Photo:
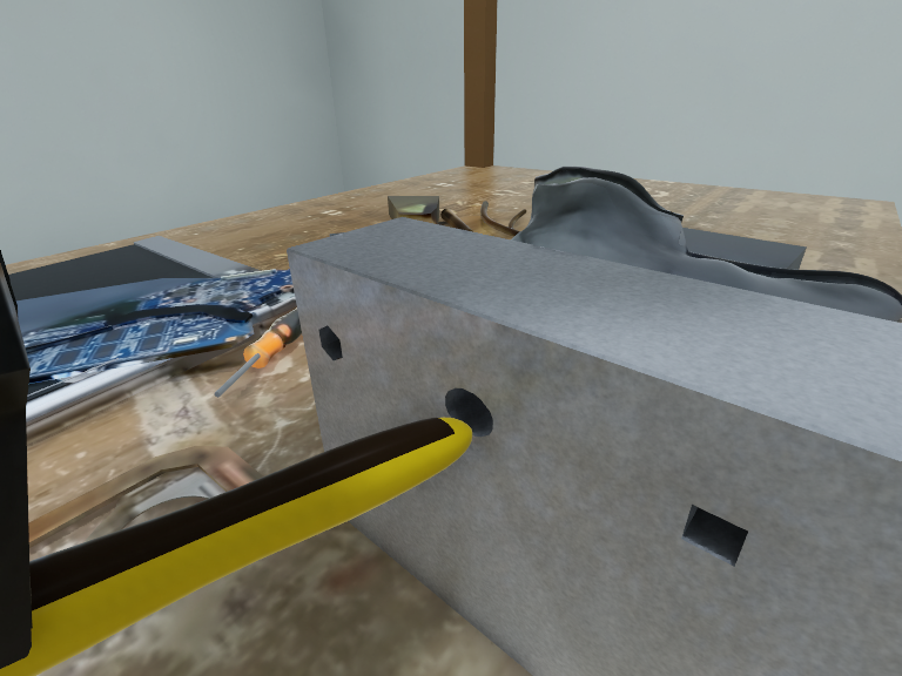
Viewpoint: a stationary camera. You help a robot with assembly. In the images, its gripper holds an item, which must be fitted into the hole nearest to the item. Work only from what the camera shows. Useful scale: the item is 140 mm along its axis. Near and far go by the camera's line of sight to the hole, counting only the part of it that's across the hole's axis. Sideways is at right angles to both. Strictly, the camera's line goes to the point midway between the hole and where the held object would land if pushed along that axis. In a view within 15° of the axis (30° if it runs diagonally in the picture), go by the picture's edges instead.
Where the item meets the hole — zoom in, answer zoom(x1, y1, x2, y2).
zoom(230, 290, 530, 590)
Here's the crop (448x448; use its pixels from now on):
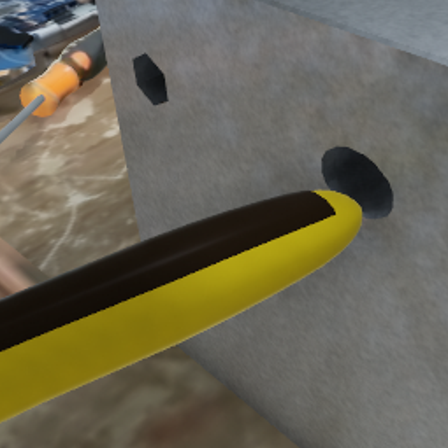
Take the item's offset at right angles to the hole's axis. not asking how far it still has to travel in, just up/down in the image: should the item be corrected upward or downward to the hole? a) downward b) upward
b
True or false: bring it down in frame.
False
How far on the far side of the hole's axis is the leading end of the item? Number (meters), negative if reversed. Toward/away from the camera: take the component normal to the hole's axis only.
-0.002
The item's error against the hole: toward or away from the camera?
Toward
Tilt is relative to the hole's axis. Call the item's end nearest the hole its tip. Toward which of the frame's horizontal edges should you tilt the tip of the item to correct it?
Toward the top edge
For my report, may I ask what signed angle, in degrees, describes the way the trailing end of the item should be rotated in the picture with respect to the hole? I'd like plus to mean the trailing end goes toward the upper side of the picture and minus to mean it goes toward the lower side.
-11°
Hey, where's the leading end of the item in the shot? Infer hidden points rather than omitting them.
(351, 207)
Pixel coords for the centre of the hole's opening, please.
(356, 182)
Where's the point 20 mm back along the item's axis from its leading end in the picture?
(218, 264)
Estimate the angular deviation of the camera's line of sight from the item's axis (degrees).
50
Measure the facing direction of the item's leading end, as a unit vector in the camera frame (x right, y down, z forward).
[0.73, -0.18, 0.66]
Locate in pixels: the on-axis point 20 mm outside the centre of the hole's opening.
(244, 265)
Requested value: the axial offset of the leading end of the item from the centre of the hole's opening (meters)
0.004
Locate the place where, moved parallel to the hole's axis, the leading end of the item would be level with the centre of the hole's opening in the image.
(373, 190)
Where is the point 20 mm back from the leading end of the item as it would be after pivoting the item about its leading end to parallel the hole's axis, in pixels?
(232, 299)
